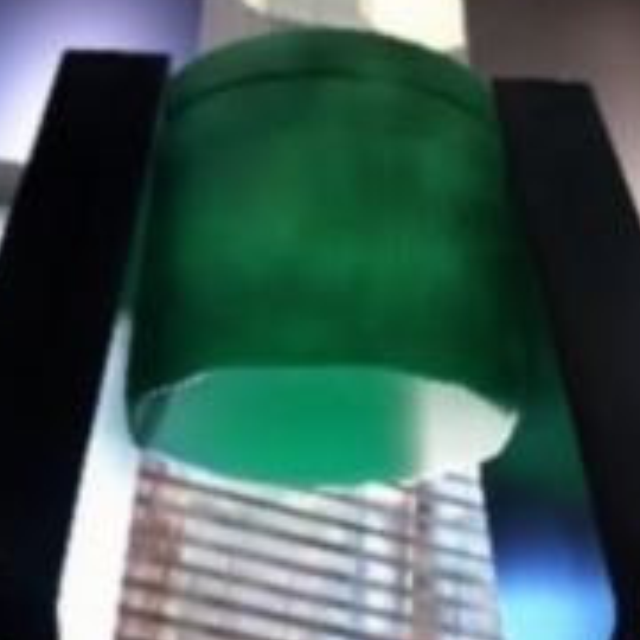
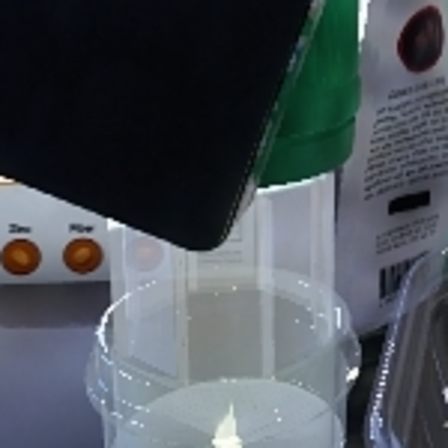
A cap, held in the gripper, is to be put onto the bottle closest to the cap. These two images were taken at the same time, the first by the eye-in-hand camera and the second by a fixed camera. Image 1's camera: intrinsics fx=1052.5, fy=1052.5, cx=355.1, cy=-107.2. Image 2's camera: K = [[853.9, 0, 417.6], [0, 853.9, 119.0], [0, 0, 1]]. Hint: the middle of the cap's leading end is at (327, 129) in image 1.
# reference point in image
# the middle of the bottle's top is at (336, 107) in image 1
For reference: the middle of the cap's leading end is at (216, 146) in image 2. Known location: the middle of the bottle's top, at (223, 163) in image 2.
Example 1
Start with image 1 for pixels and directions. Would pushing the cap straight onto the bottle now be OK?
Yes. It's lined up and straight, so push it straight on.
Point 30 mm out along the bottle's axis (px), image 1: (331, 590)
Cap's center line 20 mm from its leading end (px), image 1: (320, 421)
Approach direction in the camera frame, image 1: [0.00, -0.73, 0.68]
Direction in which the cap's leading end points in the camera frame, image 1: [0.00, -0.72, 0.69]
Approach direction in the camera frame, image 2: [-0.04, 0.96, 0.26]
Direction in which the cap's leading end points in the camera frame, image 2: [-0.05, 0.97, 0.25]
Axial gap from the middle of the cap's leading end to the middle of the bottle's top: 0.0013 m
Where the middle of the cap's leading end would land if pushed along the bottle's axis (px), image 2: (216, 160)
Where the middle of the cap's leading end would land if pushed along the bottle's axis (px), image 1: (327, 113)

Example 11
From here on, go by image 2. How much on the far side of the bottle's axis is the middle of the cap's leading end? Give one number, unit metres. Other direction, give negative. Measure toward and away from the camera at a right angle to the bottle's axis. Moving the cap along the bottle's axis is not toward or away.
0.0008

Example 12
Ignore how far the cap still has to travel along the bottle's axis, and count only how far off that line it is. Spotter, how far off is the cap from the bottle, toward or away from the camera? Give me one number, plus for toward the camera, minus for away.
-0.8 mm
